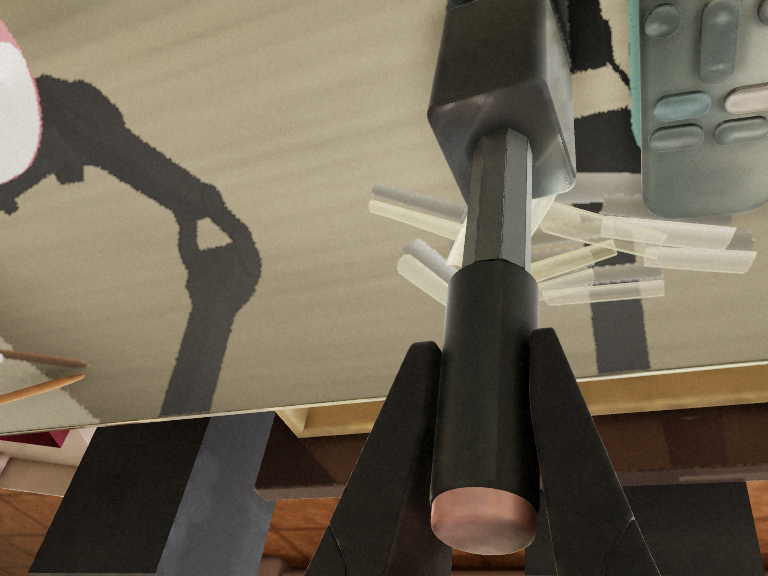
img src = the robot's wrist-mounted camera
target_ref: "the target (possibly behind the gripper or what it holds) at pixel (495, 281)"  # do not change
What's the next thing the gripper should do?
Move the held object 2 mm to the near side. Then push it straight on.
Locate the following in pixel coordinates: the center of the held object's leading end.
(492, 292)
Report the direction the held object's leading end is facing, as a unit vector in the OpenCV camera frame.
[0.13, -0.75, 0.65]
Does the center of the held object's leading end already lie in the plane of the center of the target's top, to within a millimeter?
Yes
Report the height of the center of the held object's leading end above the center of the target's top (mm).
1 mm
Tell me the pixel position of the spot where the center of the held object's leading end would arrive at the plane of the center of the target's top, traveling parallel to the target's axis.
(492, 289)
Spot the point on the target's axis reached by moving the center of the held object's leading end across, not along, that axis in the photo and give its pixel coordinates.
(495, 284)
